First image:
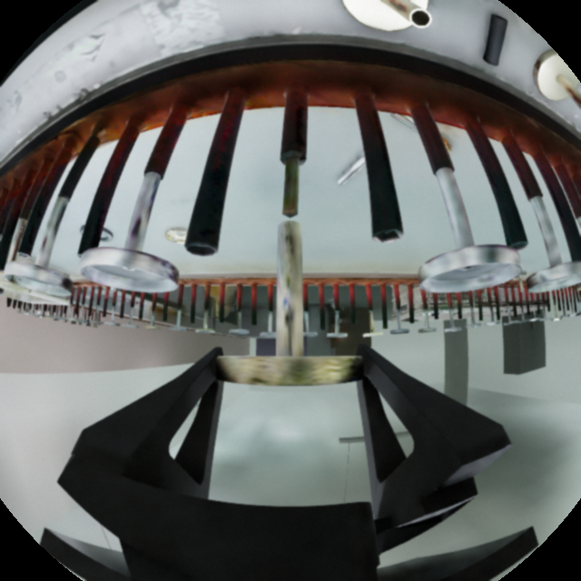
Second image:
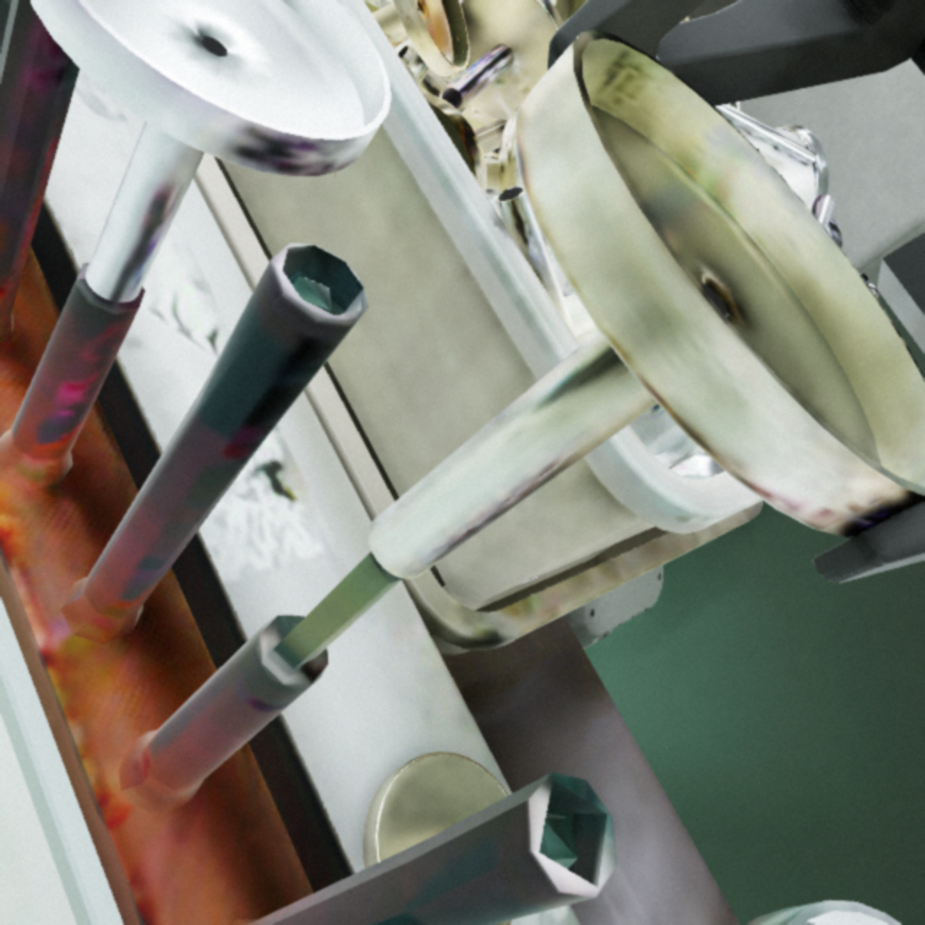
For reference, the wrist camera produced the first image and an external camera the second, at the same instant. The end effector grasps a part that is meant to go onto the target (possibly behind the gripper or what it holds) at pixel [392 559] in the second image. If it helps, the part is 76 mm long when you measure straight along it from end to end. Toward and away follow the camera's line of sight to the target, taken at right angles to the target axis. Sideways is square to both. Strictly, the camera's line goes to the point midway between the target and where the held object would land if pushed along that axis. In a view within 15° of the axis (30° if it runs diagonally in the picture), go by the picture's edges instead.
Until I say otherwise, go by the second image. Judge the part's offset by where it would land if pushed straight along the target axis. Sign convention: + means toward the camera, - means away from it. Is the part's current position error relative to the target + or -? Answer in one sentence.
The error is +.
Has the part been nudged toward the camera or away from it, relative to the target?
Toward it
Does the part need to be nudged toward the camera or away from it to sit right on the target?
Away from it
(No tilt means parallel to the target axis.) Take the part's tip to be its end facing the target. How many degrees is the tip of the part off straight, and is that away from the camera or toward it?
4°, toward the camera
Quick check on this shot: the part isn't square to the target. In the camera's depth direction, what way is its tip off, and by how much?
Toward the camera, 4°
